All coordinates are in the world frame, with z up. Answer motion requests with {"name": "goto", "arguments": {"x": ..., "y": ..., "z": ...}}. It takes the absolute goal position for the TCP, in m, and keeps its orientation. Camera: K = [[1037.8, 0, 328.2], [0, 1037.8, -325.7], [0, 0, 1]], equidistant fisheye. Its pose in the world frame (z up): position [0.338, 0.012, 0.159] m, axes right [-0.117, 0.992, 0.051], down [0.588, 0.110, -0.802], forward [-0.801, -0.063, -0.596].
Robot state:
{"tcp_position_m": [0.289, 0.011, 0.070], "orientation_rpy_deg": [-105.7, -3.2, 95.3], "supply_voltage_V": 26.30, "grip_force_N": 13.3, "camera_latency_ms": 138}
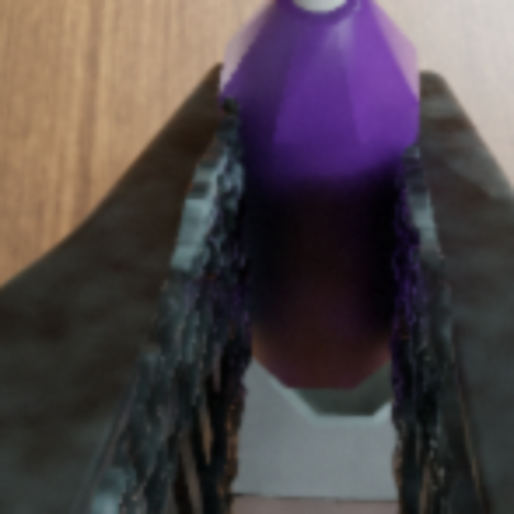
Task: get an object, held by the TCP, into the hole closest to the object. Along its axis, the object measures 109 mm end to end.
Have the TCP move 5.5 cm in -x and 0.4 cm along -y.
{"name": "goto", "arguments": {"x": 0.234, "y": 0.007, "z": 0.070}}
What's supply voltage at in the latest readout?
26.30 V
